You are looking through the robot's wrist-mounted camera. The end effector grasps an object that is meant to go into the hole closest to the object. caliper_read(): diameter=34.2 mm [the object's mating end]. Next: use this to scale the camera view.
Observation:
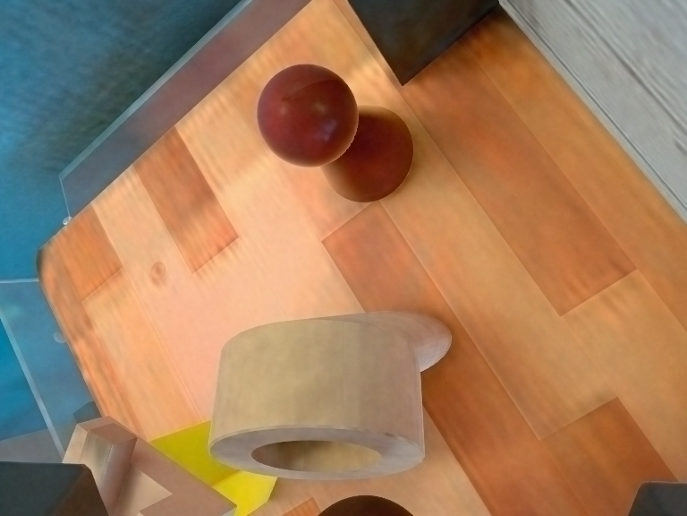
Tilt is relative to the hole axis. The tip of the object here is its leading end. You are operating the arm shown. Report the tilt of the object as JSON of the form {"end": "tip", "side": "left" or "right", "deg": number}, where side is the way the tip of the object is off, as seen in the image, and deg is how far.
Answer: {"end": "tip", "side": "right", "deg": 5}

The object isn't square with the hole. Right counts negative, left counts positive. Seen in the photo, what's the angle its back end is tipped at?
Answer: 5°

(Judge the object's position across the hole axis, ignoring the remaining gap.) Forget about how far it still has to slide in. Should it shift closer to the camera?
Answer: No

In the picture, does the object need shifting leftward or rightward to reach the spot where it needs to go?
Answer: It needs shifting leftward.

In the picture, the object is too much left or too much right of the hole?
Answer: Too much right

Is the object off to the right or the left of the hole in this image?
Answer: The right
